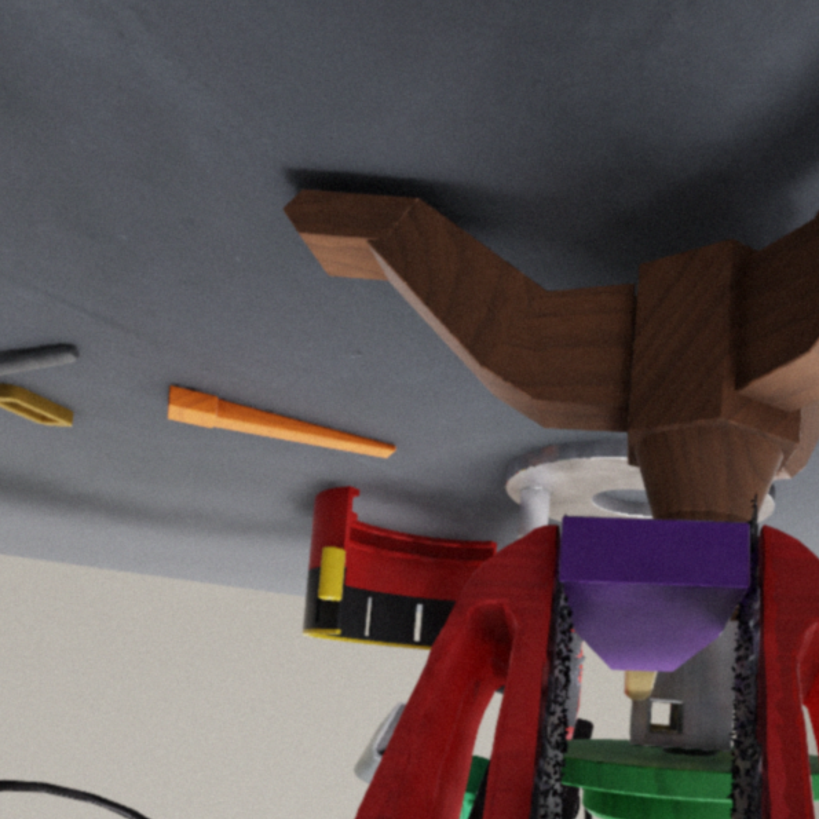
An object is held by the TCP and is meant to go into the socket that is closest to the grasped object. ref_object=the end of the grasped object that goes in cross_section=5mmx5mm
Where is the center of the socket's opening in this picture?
(665, 717)
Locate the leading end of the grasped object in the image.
(637, 687)
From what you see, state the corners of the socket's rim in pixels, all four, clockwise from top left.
(651, 701), (681, 703), (679, 733), (649, 731)
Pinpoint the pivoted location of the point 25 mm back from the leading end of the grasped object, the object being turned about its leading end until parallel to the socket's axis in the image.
(640, 686)
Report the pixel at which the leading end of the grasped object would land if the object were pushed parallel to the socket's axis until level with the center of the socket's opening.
(637, 687)
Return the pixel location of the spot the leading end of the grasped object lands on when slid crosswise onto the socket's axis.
(666, 717)
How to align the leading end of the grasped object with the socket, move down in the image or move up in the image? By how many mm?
5.7 mm down
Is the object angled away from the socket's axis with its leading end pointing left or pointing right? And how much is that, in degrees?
0 degrees
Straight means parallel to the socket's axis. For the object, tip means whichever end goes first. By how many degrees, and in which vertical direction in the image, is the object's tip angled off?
9° down
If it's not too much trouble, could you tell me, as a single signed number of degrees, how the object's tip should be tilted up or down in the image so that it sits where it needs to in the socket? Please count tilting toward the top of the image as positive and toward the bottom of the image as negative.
+9°
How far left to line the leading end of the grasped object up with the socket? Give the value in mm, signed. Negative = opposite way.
-5.5
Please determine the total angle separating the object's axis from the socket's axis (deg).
9
